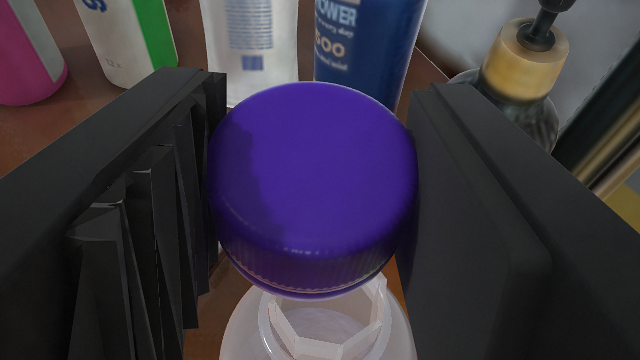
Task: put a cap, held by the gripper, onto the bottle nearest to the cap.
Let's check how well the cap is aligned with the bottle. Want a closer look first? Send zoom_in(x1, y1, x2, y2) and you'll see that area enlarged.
zoom_in(90, 10, 440, 360)
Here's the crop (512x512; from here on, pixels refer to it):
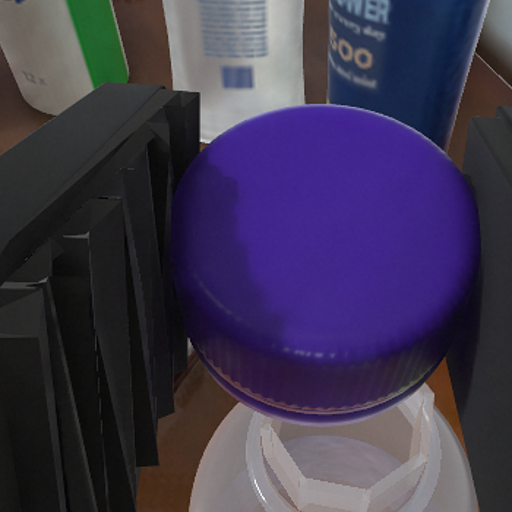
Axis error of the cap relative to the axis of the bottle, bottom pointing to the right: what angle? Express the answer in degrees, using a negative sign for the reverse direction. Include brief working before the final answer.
Bottom at (320, 299)
10 mm back along its center line: (324, 249)
If it were straight, that would be at (323, 249)
The difference has a component of 1.3 px to the right
At about 9.98 px/mm, that's 1.3 / 9.98 = 0.1 mm
Its rear end leans asin(0.1 / 10) = 1° that way, so its bottom points to the left
Final answer: -1
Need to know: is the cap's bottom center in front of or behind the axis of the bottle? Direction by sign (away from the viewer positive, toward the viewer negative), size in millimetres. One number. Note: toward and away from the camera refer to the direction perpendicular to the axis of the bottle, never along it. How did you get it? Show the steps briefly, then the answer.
Bottom at (320, 299), bottle at (348, 411)
Gap along the axis ≈ 25.9 mm
Pushed straight on, it lands at (316, 389)
Its miss has a component of 17.6 px away from the viewer
Scale that way ≈ 6.75 px/mm
Offset = 17.6 / 6.75 = 2.6 mm
Final answer: 2.6
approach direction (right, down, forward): [-0.04, 0.55, 0.83]
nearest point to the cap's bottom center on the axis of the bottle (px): (361, 324)
